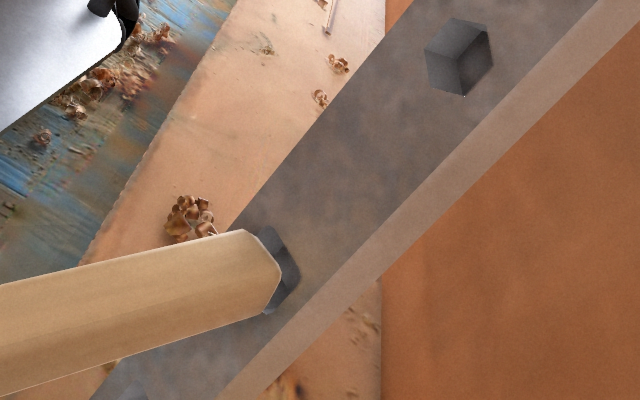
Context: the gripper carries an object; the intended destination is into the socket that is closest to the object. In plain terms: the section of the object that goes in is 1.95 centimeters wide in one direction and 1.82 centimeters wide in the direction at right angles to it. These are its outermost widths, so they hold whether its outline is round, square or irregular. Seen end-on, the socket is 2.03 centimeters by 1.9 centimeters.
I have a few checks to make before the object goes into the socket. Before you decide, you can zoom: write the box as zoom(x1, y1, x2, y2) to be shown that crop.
zoom(30, 10, 420, 400)
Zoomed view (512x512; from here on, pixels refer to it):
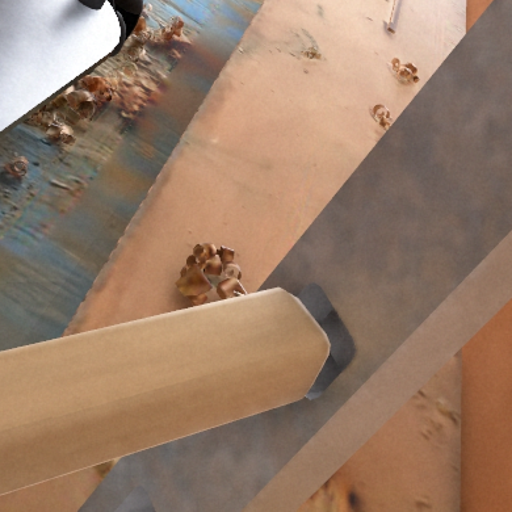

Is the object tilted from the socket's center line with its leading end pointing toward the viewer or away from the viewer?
Toward

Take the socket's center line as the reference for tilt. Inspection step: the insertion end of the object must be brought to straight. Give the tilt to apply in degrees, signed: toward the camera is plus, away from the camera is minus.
-8°

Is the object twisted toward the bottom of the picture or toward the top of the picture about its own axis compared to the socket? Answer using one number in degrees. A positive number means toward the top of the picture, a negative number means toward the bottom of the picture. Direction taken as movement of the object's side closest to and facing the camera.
6

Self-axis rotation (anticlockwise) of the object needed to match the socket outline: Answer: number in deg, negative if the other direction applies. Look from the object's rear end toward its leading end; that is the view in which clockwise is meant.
-6
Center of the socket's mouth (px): (312, 341)
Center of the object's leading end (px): (300, 340)
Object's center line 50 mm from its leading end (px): (78, 401)
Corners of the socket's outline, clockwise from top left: (314, 275), (361, 351), (309, 406), (267, 331)
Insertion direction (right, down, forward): [0.64, 0.02, 0.77]
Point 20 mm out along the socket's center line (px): (241, 346)
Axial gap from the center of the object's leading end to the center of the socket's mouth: 0.0037 m
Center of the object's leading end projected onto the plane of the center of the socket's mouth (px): (312, 339)
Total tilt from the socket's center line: 12°
